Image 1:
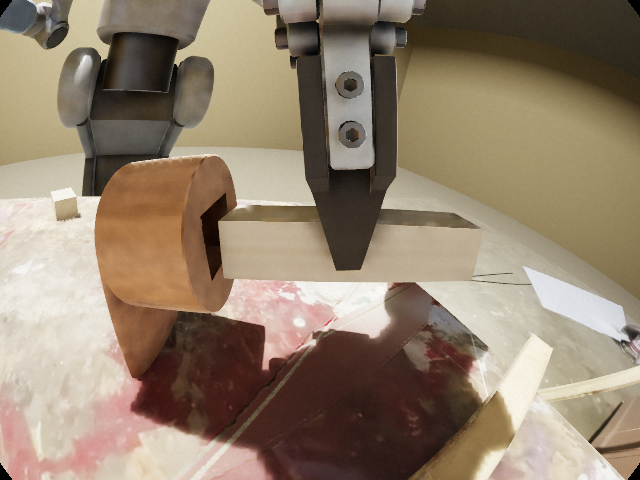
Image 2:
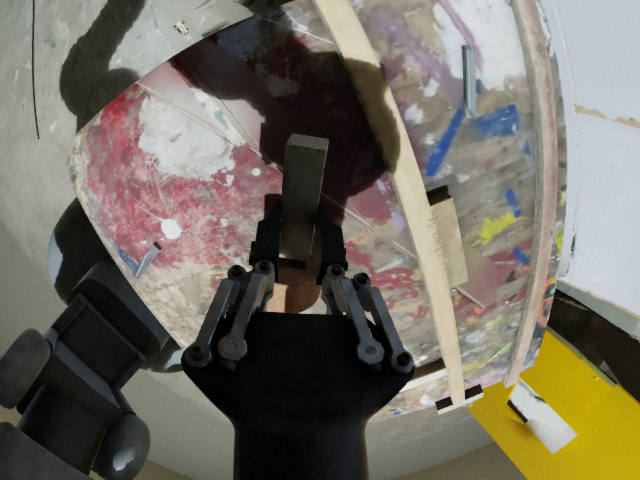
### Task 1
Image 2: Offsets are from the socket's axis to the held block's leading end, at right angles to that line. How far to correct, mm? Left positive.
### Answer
5 mm
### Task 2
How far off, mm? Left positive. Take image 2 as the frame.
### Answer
-5 mm
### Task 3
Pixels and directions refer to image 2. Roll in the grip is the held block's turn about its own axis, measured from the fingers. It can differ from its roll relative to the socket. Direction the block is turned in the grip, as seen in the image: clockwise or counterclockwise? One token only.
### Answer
clockwise
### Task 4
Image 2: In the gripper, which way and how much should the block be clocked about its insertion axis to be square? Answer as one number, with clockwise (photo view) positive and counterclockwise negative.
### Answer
-9.4°
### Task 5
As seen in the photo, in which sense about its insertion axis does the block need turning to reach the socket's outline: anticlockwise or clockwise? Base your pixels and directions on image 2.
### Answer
anticlockwise
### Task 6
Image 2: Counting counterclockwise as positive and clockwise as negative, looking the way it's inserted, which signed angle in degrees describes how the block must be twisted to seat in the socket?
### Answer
6.1°
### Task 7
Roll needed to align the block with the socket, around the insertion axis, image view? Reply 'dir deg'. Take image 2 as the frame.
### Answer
ccw 6.1
